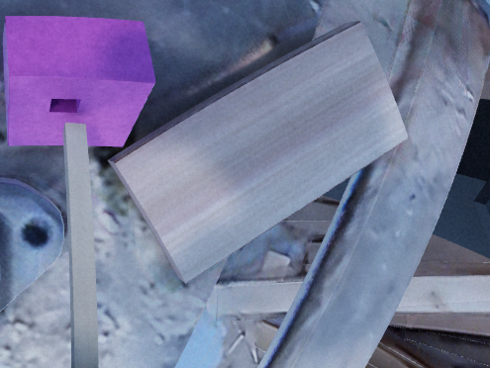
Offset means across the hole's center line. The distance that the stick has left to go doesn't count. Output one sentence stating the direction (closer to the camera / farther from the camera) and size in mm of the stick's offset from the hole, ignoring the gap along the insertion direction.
The stick is 6 mm farther from the camera.
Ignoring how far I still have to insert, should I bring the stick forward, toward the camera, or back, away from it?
I should bring it forward.
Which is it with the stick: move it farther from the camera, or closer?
Move it closer to the camera, 6 mm.
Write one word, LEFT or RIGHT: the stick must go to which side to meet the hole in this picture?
LEFT
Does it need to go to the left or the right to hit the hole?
left
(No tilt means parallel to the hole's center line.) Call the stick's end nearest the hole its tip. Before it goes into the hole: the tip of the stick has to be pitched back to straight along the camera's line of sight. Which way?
Toward the lens
